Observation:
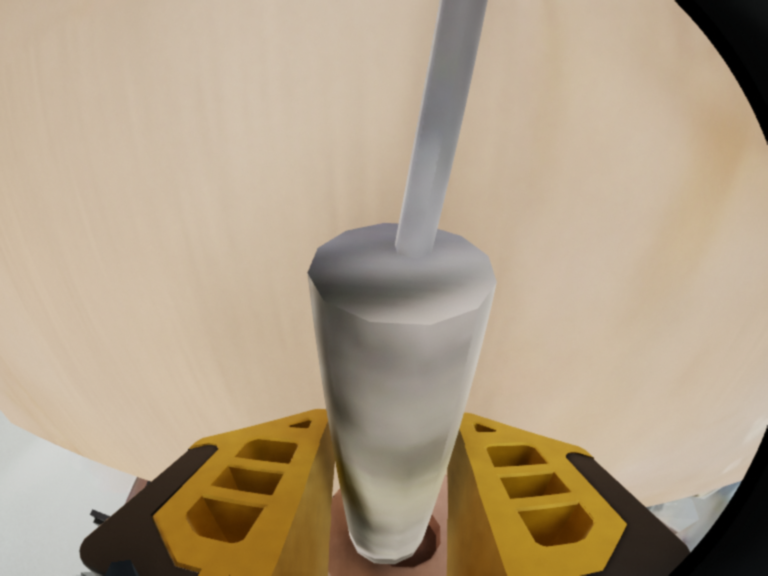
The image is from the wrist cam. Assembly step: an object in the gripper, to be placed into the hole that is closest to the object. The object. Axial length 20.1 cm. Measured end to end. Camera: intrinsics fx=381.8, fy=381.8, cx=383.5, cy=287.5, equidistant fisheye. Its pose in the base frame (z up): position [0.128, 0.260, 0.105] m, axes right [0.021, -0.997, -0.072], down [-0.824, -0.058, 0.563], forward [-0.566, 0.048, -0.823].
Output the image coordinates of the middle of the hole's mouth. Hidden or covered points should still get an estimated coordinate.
[404, 534]

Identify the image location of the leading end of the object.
[386, 531]

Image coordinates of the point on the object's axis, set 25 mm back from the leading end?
[389, 508]

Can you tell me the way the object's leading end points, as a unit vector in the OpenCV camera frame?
[-0.03, 0.81, 0.58]

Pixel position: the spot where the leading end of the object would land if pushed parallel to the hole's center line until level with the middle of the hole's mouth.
[386, 533]

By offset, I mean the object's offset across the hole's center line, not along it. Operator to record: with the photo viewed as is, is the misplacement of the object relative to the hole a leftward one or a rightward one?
Leftward

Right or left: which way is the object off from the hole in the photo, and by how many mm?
Left, 7 mm

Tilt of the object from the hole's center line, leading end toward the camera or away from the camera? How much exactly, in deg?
1° away

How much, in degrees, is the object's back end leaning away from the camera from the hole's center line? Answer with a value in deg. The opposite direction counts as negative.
-1

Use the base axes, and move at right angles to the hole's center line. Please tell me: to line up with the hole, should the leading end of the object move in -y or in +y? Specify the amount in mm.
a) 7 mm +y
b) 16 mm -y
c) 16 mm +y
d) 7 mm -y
d

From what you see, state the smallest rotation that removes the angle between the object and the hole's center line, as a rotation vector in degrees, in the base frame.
[0, 1, 1]

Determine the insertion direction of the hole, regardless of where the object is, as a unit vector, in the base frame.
[-1.00, 0.00, 0.00]

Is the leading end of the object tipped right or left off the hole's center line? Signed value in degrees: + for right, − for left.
-1

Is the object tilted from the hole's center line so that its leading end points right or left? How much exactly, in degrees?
1° left
